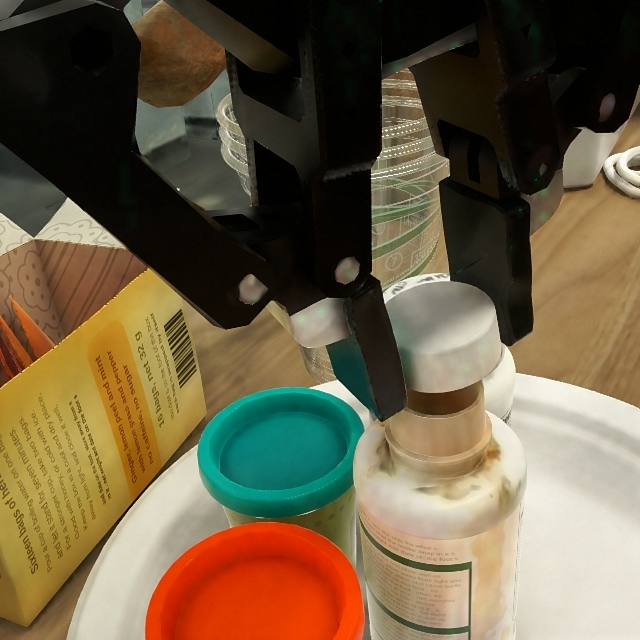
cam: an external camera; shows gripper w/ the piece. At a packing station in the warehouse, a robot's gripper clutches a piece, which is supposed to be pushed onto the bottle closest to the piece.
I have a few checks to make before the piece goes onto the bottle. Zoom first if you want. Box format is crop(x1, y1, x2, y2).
crop(340, 260, 550, 470)
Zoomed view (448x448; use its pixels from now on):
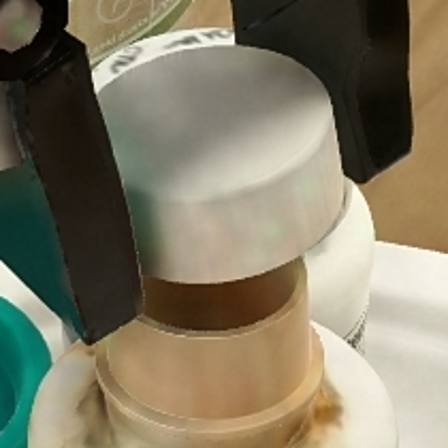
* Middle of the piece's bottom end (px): (214, 199)
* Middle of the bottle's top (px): (207, 273)
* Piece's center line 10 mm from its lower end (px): (202, 125)
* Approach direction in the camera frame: [0.09, 0.85, 0.53]
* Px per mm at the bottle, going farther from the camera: 5.6
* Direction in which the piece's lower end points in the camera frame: [0.22, 0.79, 0.57]
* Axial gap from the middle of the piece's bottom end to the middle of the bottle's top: 7.8 mm
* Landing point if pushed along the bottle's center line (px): (214, 258)
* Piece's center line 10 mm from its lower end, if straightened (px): (214, 120)
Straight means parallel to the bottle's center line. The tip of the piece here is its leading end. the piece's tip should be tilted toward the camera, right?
yes
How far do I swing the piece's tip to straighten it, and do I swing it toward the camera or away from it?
5°, toward the camera
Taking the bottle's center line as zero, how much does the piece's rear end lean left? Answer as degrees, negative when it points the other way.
7
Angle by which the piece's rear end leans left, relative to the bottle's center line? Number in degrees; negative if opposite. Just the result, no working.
7
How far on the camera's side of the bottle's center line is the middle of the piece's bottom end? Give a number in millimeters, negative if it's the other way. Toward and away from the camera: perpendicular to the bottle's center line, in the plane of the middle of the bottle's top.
-2.8
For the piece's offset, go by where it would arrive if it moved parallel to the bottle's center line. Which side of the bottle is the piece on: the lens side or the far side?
the far side
